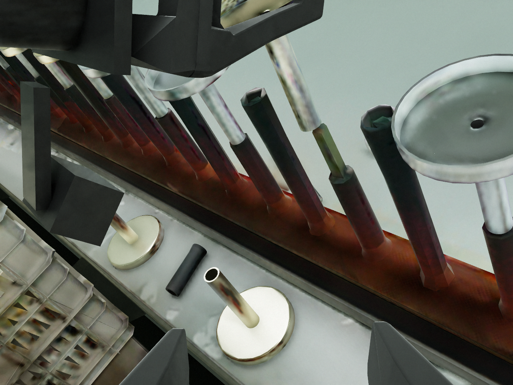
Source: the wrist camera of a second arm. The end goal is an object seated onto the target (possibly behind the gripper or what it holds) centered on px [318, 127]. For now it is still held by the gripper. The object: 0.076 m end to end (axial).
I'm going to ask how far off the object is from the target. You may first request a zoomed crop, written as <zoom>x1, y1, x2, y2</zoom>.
<zoom>250, 60, 350, 160</zoom>
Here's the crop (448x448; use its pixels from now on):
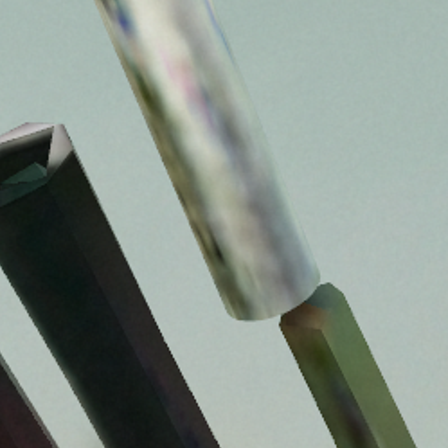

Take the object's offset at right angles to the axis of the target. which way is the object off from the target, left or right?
left

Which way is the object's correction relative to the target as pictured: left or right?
Right

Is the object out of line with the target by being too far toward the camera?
Yes

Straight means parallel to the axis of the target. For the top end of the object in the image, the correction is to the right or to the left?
left

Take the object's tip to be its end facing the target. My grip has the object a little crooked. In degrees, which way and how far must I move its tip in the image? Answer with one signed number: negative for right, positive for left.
-4°

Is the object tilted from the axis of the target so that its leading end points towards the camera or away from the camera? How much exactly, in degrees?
towards, 7°

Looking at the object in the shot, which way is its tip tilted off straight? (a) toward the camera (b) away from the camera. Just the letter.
a
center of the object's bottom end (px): [272, 290]
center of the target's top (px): [307, 304]
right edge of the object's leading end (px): [319, 270]
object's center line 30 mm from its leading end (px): [187, 82]
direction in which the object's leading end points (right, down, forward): [0.39, 0.74, 0.55]
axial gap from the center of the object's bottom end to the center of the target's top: 5.7 mm
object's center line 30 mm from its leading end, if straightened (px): [179, 102]
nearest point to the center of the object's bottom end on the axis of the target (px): [291, 270]
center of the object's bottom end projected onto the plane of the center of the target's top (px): [289, 324]
